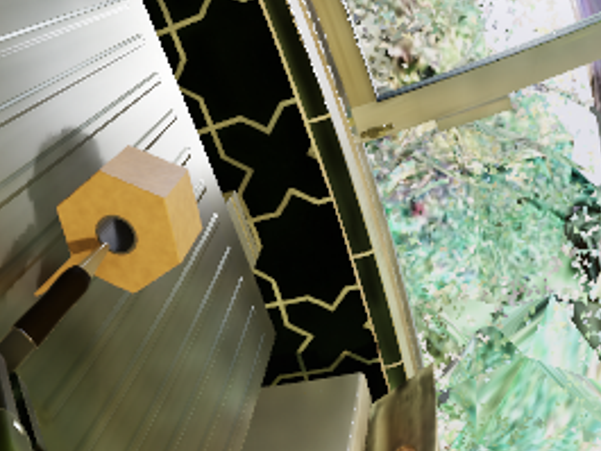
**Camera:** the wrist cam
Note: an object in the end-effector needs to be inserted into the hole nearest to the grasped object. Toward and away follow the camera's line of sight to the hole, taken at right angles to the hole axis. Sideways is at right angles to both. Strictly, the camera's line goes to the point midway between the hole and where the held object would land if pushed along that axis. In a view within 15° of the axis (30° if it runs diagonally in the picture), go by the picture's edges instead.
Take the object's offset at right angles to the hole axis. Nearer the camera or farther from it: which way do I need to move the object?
Nearer the camera.
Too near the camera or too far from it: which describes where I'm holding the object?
Too far from it.
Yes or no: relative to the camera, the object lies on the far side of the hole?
Yes
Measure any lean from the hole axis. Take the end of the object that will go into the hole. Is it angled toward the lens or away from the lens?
Toward the lens
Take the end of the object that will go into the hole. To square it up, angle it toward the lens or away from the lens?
Away from the lens
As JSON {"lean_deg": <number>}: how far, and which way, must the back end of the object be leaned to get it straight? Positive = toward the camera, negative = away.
{"lean_deg": 20}
